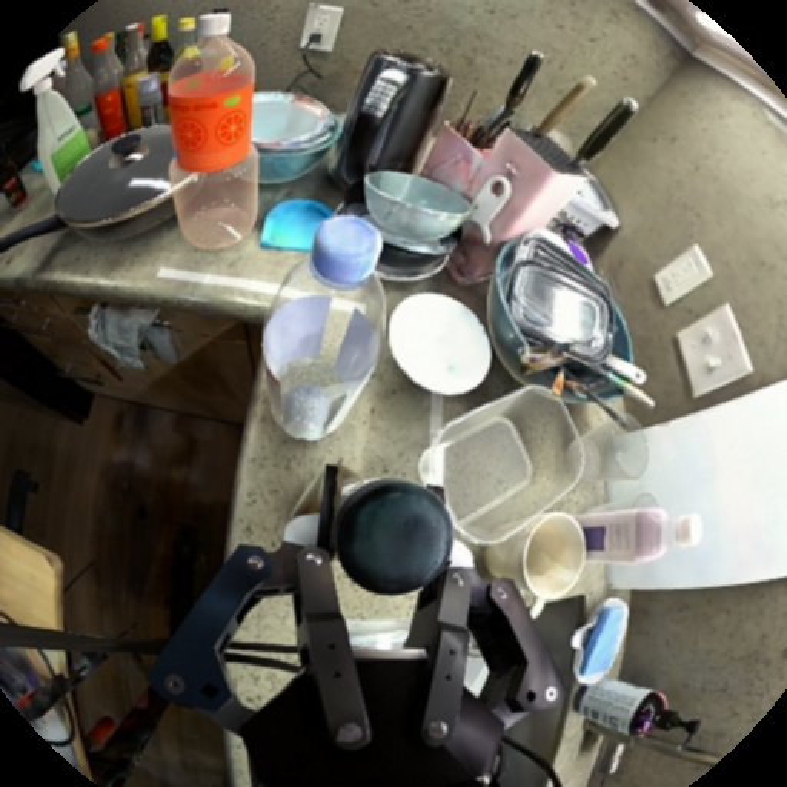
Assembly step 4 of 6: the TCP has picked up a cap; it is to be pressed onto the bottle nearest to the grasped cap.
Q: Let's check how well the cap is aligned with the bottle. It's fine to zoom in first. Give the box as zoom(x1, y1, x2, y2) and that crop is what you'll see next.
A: zoom(310, 450, 480, 620)
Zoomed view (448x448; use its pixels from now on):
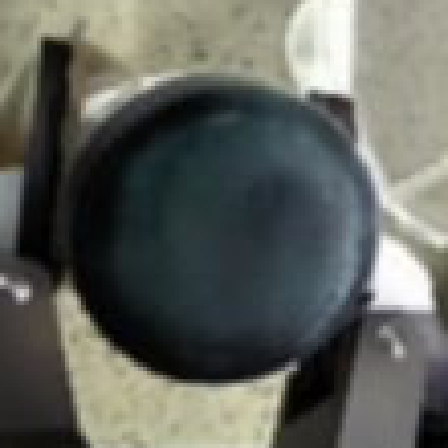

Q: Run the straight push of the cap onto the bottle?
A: No. Tilt the cap's rear end 3° to the right and 13° toward the top of the picture, pivoting on its leading end. Shift the cap 2.8 mm to the right and 5.1 mm toward the top of the picture. Then guide it straight on.
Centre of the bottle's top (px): (184, 176)
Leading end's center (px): (207, 214)
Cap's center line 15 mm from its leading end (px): (235, 246)
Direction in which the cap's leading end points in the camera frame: [-0.24, 0.12, 0.96]

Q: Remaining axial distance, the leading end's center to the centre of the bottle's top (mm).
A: Can't tell exactly from nearly end-on: probably 19 to 35 mm. A side view would settle it.
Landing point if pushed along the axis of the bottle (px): (167, 207)
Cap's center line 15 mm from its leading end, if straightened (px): (241, 220)
